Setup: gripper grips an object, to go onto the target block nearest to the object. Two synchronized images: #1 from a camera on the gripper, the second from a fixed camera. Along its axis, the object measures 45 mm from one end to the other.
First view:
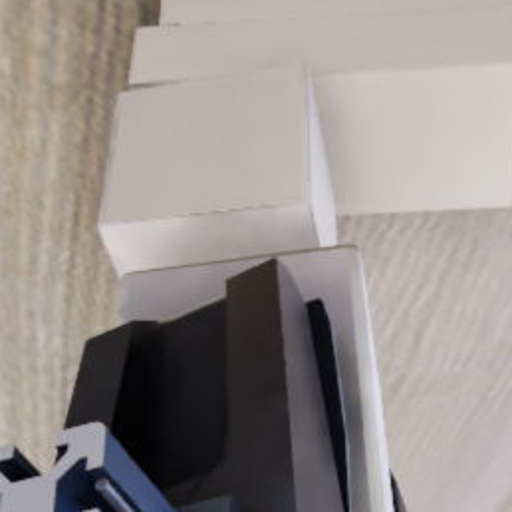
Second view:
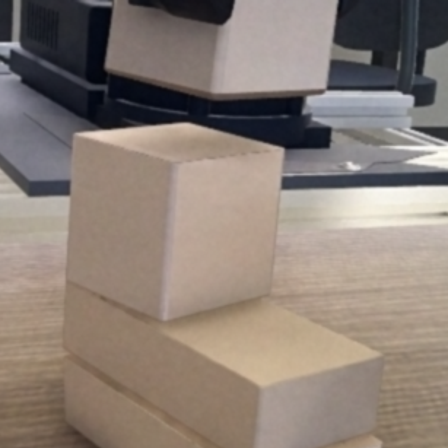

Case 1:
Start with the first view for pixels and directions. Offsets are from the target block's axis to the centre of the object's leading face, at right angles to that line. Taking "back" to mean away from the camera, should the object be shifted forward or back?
back
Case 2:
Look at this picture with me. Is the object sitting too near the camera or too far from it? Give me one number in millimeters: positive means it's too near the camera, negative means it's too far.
+3.9 mm
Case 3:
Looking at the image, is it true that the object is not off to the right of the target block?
No
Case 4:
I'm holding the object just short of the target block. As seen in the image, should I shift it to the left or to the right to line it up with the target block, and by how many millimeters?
To the left, 4.3 mm
